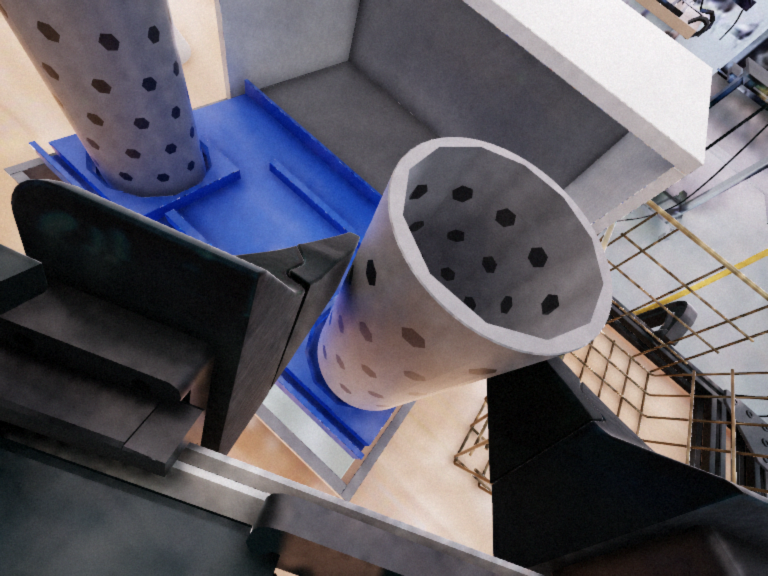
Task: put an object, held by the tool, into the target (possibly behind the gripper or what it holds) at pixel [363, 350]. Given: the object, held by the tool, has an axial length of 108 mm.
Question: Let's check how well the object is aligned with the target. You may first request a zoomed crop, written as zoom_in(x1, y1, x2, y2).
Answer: zoom_in(180, 160, 560, 540)
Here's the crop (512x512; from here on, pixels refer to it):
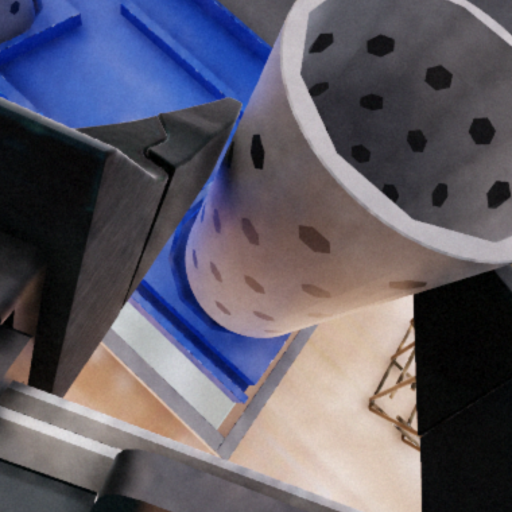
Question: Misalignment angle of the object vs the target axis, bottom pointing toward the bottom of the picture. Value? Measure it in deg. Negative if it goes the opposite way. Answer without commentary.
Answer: 0
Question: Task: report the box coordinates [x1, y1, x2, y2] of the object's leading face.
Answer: [185, 190, 328, 337]
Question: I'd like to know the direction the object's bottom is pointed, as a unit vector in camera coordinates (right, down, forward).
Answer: [-0.31, 0.43, 0.84]
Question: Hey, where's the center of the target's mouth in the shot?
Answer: (246, 256)
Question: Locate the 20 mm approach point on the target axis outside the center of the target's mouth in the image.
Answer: (259, 243)
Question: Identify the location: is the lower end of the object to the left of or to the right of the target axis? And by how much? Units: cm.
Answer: 0.05 cm left
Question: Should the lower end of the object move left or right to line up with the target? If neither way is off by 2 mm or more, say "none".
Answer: none
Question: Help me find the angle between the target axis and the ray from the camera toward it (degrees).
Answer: 21
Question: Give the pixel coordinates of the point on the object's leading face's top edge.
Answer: (261, 190)
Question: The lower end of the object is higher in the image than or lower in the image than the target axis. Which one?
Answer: Lower
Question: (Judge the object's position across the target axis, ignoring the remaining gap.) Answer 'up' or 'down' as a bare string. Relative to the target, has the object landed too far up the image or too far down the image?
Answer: down
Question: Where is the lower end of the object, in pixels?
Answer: (260, 258)
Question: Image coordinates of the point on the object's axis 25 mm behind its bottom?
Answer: (281, 238)
